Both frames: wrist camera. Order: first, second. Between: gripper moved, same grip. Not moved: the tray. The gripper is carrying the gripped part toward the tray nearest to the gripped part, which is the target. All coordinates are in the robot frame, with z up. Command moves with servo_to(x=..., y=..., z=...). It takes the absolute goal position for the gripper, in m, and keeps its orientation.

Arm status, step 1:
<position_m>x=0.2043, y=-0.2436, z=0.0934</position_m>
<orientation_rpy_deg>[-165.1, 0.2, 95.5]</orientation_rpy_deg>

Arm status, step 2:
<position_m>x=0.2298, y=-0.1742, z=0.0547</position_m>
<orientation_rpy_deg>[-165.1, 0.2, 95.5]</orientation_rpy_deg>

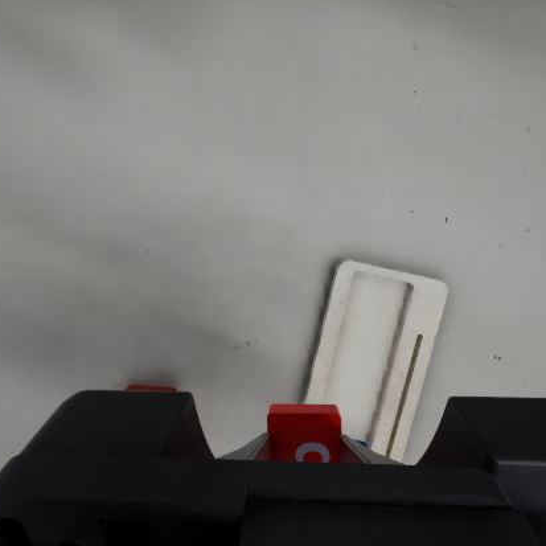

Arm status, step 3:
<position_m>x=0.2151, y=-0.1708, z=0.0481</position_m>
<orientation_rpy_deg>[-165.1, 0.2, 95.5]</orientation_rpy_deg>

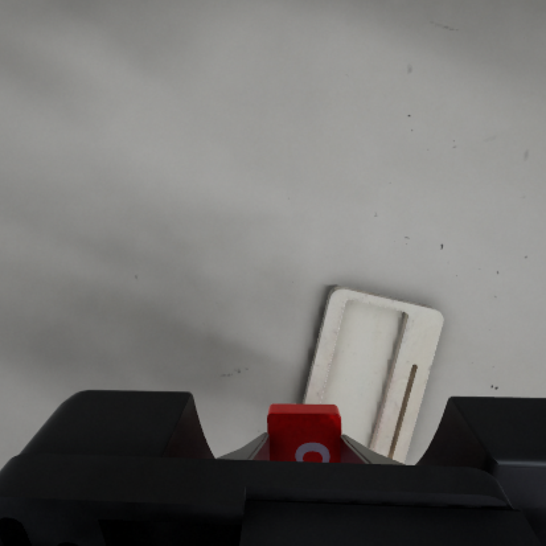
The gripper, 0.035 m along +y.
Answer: servo_to(x=0.2151, y=-0.1358, z=0.0481)
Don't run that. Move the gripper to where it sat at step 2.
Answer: servo_to(x=0.2298, y=-0.1742, z=0.0547)
